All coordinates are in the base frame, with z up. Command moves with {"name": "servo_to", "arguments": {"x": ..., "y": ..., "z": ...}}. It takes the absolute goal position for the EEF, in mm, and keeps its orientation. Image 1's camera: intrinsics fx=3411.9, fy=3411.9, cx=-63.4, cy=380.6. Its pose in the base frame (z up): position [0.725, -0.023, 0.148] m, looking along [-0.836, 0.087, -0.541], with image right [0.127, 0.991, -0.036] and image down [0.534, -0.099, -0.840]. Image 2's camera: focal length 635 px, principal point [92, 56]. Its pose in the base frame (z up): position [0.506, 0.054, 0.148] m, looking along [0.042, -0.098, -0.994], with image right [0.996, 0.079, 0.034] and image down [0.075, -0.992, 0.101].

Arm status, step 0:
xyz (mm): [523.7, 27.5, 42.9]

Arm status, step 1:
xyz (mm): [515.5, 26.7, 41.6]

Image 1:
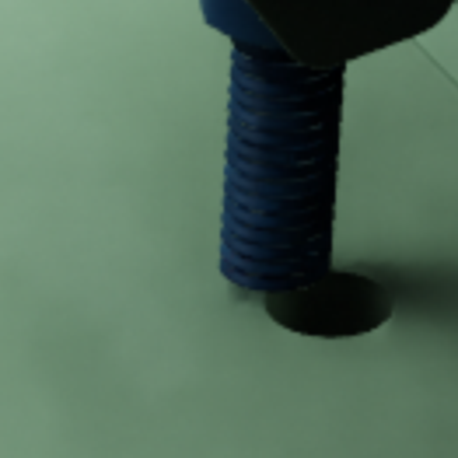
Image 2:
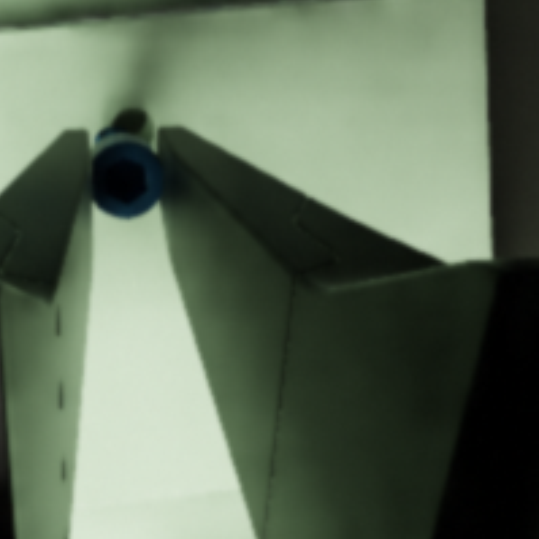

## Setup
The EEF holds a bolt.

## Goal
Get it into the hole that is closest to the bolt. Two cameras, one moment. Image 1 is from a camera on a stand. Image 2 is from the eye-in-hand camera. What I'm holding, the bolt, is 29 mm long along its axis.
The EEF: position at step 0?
[523.7, 27.5, 42.9]

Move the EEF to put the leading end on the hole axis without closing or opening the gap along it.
{"name": "servo_to", "arguments": {"x": 519.5, "y": 29.9, "z": 41.6}}
